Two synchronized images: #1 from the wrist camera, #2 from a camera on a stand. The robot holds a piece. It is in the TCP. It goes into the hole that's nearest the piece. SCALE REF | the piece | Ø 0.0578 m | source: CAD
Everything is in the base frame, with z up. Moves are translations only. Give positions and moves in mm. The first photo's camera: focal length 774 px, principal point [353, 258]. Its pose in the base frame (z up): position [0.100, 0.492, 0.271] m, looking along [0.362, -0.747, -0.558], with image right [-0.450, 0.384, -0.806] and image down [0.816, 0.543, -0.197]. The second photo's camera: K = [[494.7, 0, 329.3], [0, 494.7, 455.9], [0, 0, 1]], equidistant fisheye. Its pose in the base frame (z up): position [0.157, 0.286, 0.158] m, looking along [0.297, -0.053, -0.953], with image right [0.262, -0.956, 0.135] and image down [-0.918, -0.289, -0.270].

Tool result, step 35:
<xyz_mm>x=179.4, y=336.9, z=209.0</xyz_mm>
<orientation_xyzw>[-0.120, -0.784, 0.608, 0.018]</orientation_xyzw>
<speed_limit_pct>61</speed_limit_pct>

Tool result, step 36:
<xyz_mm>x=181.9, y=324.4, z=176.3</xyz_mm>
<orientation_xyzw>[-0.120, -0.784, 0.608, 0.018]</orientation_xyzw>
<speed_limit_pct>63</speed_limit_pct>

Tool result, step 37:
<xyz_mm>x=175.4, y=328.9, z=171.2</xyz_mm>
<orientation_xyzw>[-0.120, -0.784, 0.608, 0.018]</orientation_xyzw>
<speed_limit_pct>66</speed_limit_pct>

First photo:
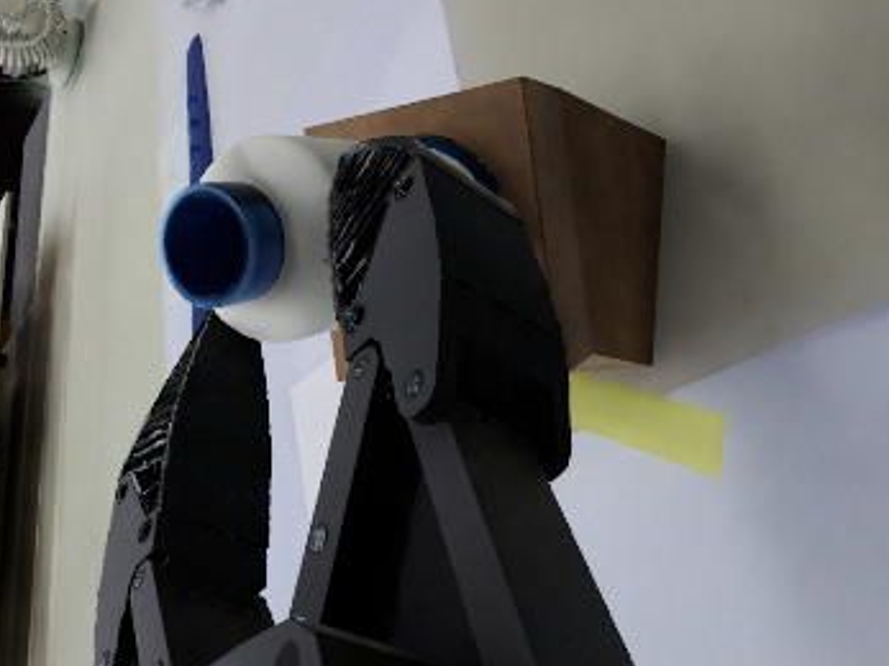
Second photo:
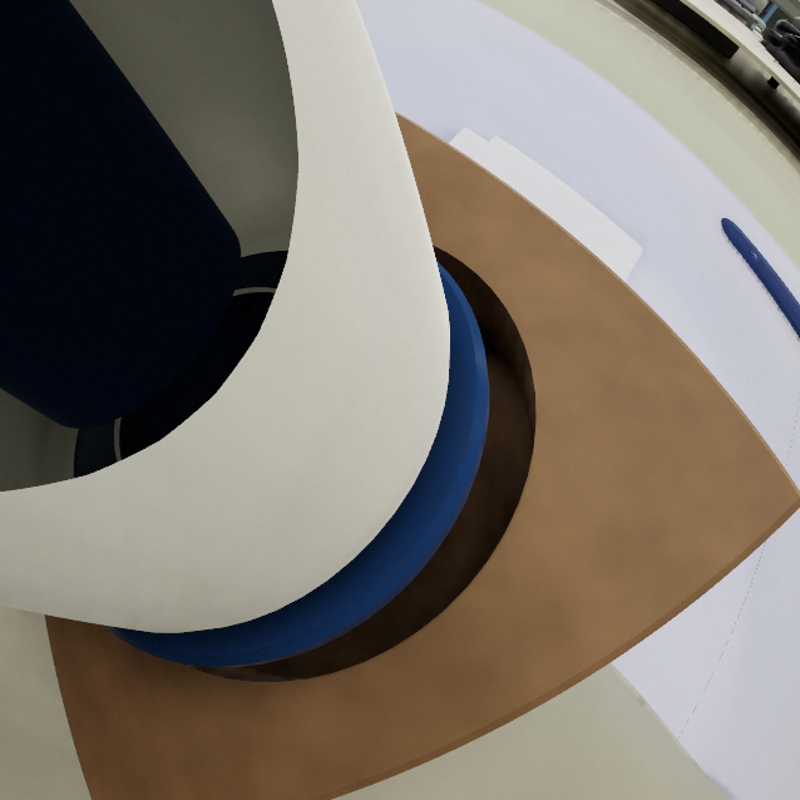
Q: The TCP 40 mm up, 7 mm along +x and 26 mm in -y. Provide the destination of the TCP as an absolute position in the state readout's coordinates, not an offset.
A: x=182.4, y=302.9, z=211.2
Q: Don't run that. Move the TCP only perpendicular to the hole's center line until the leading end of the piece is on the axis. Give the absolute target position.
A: x=176.7, y=326.7, z=172.4
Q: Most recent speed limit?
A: 66%
